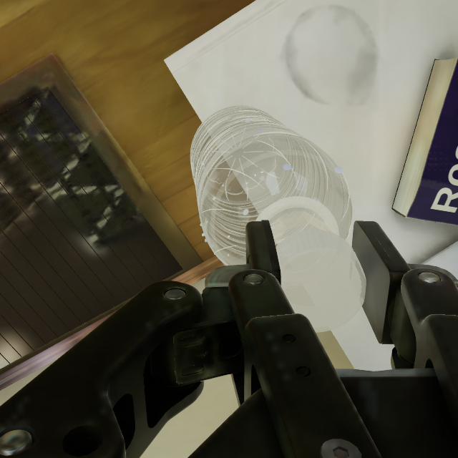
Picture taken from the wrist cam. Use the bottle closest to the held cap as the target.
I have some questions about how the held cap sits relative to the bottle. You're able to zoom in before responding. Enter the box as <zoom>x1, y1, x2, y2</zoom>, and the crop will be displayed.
<zoom>190, 190, 360, 360</zoom>
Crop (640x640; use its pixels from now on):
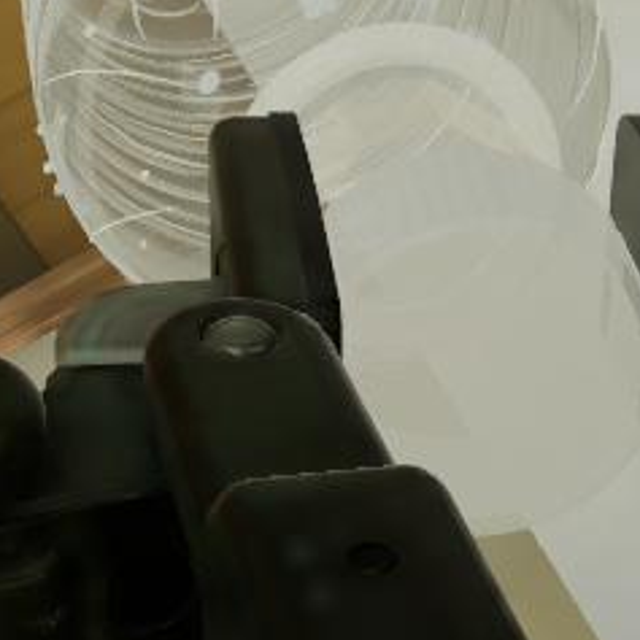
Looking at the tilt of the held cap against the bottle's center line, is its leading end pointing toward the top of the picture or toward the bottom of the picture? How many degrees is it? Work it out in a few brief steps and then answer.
Leading end at x=457, y=306
10 mm back along its center line: x=476, y=364
If it were straight, that would be at x=489, y=355
The difference has a component of 8.6 px toward the bottom of the picture
At about 11.62 px/mm, that's 8.6 / 11.62 = 0.7 mm
Its back end leans asin(0.7 / 10) = 4° that way, so its leading end points toward the top of the picture
Final answer: 4° up
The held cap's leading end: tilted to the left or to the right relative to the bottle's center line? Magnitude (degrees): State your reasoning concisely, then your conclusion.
Leading end at x=457, y=306
10 mm back along its center line: x=476, y=364
If it were straight, that would be at x=489, y=355
The difference has a component of 12.1 px to the left
At about 12.43 px/mm, that's 12.1 / 12.43 = 1.0 mm
Its back end leans asin(1.0 / 10) = 6° that way, so its leading end points to the right
Final answer: 6° right
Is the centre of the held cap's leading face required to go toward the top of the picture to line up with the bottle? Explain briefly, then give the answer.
Leading end at x=457, y=306, bottle at x=426, y=238
Gap along the axis ≈ 10.1 mm
Pushed straight on, it lands at x=429, y=261
Its miss has a component of 23.0 px toward the bottom of the picture
Scale that way ≈ 10.6 px/mm
Offset = 23.0 / 10.6 = 2.2 mm
Final answer: yes
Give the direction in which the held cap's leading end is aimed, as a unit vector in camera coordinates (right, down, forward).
[0.00, -0.39, 0.92]
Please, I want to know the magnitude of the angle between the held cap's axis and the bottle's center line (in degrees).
7
